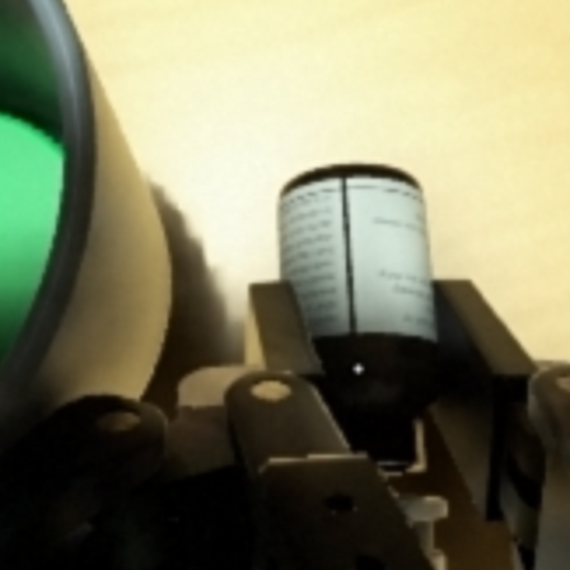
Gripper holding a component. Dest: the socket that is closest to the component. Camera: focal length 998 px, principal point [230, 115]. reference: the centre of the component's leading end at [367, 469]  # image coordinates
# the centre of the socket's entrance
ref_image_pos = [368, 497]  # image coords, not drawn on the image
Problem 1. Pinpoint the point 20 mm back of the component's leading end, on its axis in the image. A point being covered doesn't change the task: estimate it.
[359, 341]
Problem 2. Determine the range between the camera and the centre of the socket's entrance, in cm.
17.4 cm
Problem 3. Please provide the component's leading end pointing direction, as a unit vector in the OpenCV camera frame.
[0.01, 0.90, -0.44]
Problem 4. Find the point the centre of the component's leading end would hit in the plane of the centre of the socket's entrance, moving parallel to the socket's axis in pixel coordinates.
[368, 500]
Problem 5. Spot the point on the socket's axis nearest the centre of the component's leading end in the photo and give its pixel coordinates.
[367, 468]
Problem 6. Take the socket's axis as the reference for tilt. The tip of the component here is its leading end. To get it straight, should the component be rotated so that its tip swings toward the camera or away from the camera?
Away from the camera
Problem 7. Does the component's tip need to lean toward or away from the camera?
It needs to lean away from the camera.
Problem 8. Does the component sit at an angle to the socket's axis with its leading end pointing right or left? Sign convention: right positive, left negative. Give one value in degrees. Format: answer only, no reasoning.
2
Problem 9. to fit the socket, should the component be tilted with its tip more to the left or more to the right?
left
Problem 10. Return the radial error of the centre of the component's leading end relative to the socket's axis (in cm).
0.69
